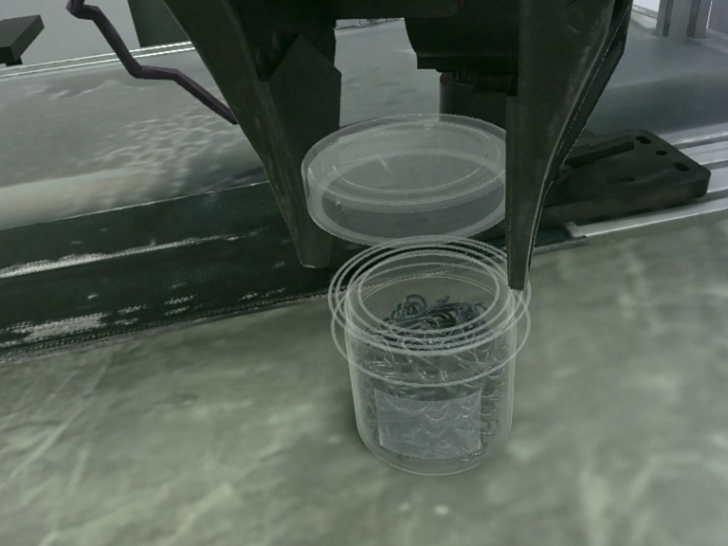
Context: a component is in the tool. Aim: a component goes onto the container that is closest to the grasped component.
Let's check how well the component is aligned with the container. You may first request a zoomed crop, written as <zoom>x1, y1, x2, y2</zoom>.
<zoom>270, 120, 580, 430</zoom>
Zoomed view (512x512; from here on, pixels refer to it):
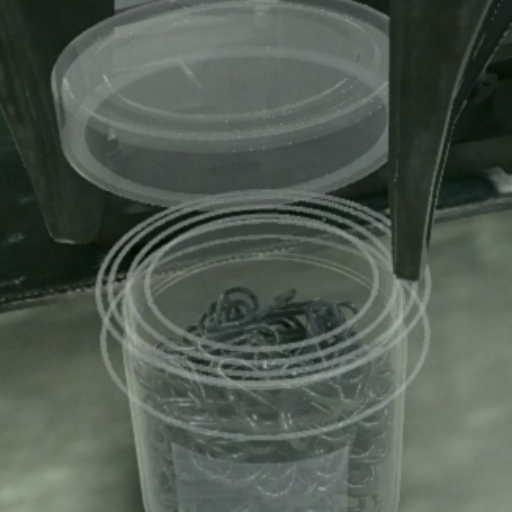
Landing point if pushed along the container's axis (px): [241, 256]
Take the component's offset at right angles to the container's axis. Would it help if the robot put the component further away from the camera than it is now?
No
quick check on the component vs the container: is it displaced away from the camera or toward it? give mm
away from the camera, 5.7 mm
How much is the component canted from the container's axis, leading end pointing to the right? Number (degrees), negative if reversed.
0
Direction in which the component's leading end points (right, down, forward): [0.10, 0.82, 0.56]
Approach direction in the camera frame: [0.09, 0.83, 0.55]
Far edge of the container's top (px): [255, 202]
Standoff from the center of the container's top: 27.9 mm
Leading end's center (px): [233, 119]
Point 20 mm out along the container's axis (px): [255, 176]
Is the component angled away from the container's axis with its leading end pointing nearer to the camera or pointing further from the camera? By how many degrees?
0 degrees
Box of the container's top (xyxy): [126, 202, 399, 360]
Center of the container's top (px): [260, 273]
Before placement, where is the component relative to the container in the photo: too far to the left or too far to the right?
It's too far to the left.
